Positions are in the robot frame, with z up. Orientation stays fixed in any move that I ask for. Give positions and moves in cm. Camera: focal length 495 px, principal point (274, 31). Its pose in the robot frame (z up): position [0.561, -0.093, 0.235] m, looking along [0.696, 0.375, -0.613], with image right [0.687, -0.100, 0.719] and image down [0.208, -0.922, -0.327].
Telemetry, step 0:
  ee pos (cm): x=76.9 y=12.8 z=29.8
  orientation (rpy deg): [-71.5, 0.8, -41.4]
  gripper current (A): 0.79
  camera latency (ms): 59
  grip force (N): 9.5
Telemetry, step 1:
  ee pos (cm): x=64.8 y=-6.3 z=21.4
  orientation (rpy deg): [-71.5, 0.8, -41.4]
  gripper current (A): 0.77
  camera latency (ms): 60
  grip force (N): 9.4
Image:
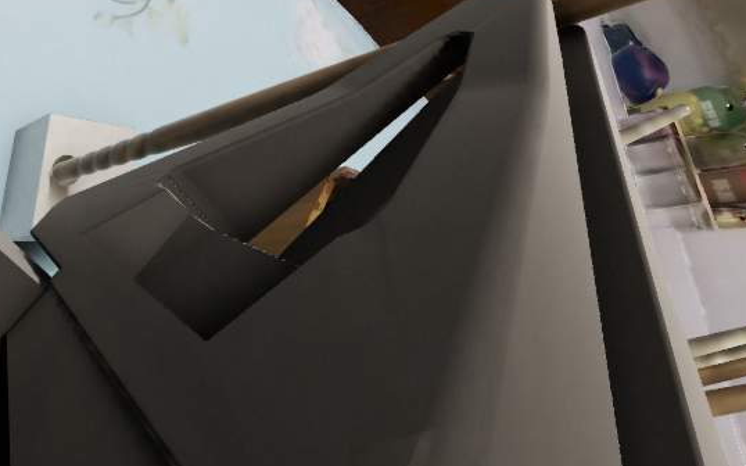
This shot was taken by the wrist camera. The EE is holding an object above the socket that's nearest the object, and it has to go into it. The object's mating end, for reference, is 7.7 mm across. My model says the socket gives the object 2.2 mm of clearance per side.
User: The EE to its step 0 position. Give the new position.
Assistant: x=76.9 y=12.8 z=29.8
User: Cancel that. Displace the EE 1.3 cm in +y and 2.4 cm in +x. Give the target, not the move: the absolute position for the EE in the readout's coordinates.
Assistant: x=67.2 y=-5.0 z=21.4
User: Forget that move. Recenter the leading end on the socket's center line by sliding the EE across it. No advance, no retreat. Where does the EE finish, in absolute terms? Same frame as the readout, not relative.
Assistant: x=65.1 y=-6.2 z=21.4
